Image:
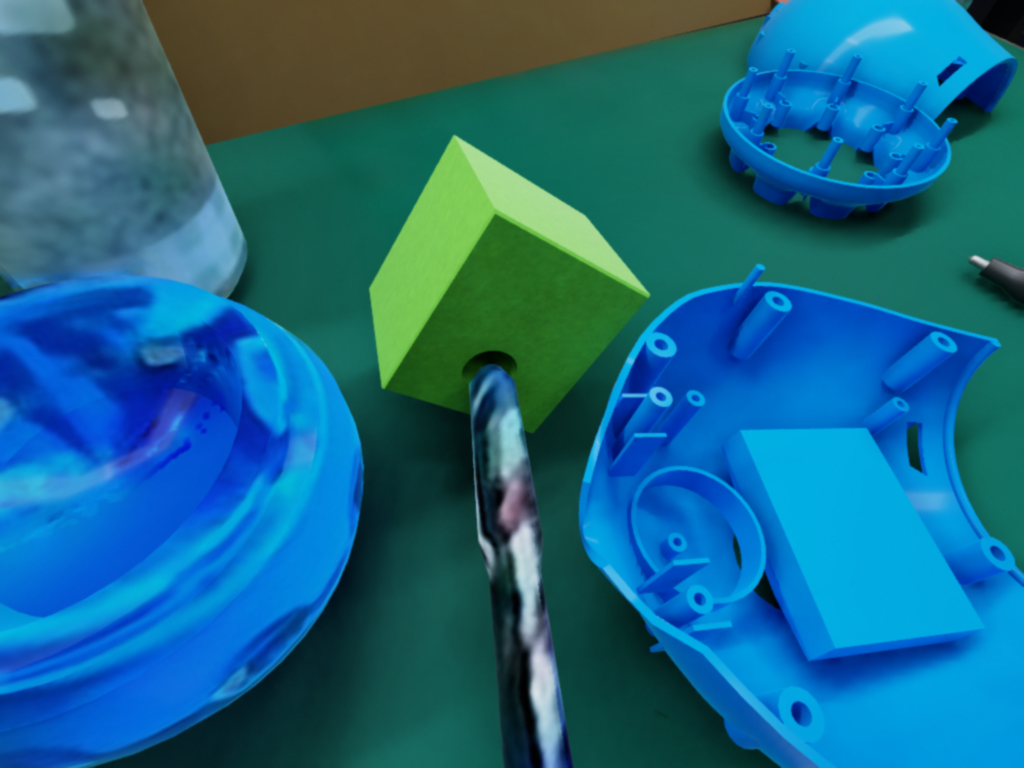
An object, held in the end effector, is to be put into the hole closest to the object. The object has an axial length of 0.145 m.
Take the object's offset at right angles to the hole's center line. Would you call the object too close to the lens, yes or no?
Yes

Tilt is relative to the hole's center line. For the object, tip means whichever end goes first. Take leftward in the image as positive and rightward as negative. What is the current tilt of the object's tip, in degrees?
-9°

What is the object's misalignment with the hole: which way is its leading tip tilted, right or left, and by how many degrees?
Right, 9 degrees

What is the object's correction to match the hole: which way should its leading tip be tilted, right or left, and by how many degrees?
Left, 9 degrees
